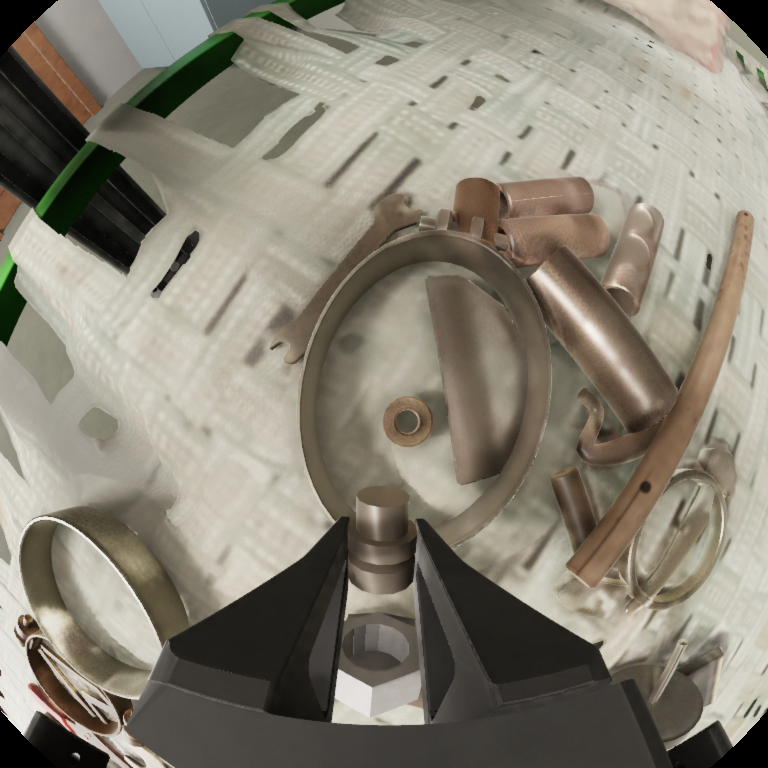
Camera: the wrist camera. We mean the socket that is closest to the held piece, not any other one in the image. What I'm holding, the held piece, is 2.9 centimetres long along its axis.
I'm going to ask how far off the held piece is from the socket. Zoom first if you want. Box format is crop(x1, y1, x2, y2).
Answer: crop(260, 460, 500, 700)
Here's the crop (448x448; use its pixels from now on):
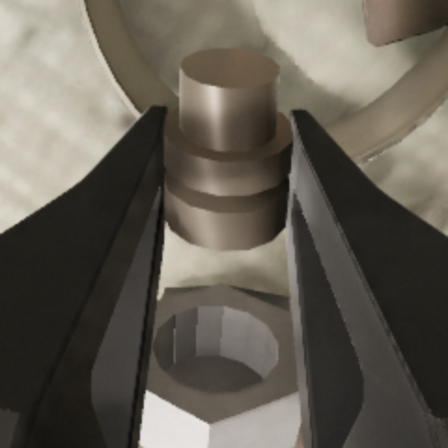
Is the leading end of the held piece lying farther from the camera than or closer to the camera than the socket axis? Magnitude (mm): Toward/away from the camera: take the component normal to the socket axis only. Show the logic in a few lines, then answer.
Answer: Leading end at x=225, y=213, socket at x=216, y=347
Gap along the axis ≈ 32.7 mm
Pushed straight in, it lands at x=216, y=332
Its miss has a component of 14.7 px farther from the camera
Scale that way ≈ 3.48 px/mm
Offset = 14.7 / 3.48 = 4.2 mm
Final answer: 4.2 mm farther
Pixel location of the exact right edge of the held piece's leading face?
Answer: x=287, y=215
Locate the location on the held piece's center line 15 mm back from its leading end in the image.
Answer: x=228, y=143
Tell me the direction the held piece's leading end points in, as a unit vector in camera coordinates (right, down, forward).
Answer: [-0.04, 0.99, 0.10]
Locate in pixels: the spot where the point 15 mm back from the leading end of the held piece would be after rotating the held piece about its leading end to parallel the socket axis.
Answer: x=230, y=143
